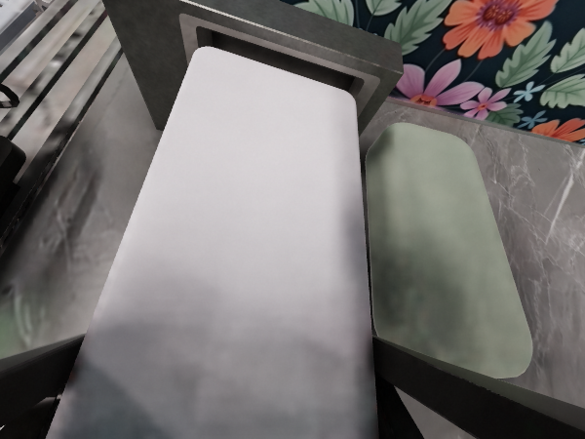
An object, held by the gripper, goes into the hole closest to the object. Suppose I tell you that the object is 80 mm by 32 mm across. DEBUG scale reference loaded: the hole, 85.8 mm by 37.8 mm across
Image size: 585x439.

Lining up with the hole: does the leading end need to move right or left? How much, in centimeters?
Right, 0.01 cm
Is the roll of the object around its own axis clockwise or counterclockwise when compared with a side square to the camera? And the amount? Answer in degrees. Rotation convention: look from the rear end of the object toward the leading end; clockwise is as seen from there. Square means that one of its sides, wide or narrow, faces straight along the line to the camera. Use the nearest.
Clockwise, 7 degrees
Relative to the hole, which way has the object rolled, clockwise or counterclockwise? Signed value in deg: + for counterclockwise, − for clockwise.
-4
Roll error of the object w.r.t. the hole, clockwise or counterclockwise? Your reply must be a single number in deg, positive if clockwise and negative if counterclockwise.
4
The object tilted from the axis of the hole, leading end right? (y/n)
No
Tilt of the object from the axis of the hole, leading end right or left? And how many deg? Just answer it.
Left, 5 degrees
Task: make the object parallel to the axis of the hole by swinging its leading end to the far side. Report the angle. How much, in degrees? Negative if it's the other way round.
1
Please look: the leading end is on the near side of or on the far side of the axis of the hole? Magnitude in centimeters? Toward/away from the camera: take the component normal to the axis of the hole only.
Near side, 0.01 cm
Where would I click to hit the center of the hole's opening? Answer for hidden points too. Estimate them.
[278, 87]
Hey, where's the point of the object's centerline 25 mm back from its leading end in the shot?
[271, 130]
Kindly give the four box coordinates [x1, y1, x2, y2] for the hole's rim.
[195, 24, 366, 131]
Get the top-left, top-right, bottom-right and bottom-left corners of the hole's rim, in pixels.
[195, 24], [366, 80], [337, 131], [204, 93]
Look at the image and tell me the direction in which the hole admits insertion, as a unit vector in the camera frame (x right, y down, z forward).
[0.15, -0.88, 0.45]
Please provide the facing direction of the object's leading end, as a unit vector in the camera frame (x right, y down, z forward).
[0.07, -0.91, 0.42]
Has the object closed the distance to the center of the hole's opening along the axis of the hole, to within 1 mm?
No
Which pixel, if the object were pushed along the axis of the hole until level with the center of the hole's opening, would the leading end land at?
[278, 86]
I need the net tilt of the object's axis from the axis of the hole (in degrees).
5 degrees
